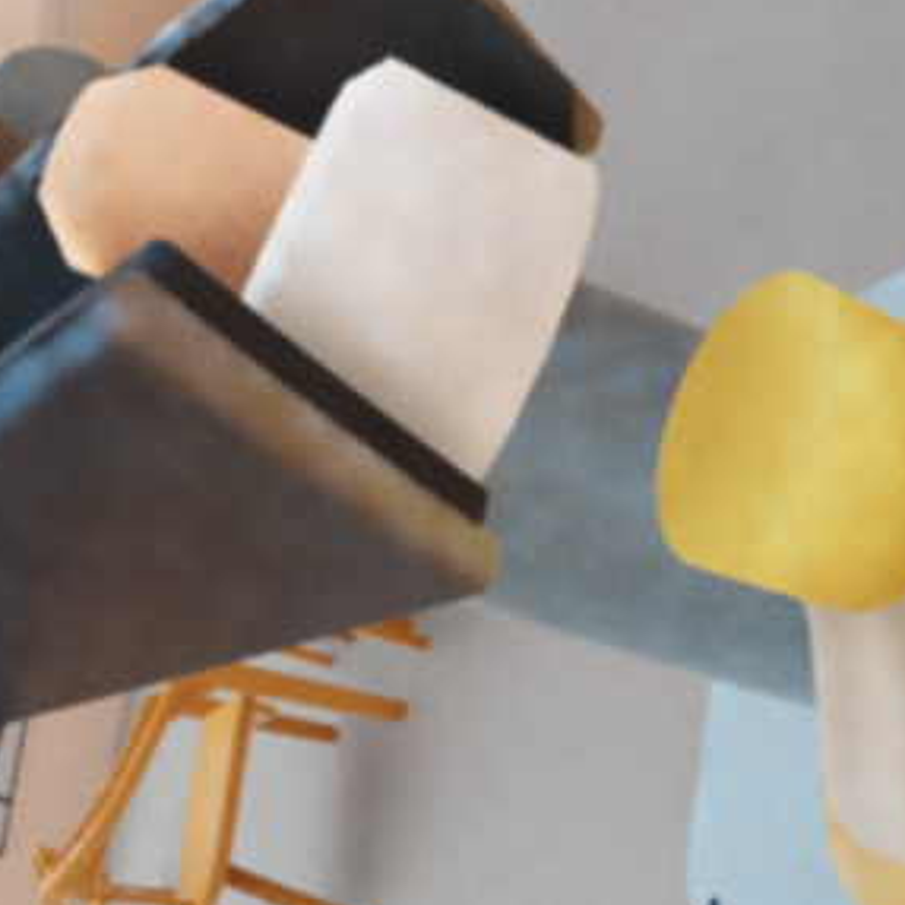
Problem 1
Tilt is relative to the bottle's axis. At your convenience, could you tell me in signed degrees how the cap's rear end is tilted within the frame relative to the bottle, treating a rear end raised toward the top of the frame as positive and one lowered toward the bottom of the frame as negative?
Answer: +2°
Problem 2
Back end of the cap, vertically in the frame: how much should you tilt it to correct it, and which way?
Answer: 2°, down
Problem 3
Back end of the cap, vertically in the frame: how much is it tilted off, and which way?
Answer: 2°, up
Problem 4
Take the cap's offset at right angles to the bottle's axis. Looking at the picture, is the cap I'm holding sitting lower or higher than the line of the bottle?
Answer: lower
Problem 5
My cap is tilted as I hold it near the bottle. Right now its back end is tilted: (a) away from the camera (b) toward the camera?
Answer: a
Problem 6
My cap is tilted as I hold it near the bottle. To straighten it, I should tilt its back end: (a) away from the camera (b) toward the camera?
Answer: b
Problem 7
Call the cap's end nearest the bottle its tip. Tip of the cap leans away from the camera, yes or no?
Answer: No
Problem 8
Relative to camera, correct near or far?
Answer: Near
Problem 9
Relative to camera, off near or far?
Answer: Far
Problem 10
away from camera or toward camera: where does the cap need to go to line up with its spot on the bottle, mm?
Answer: toward camera, 4.9 mm
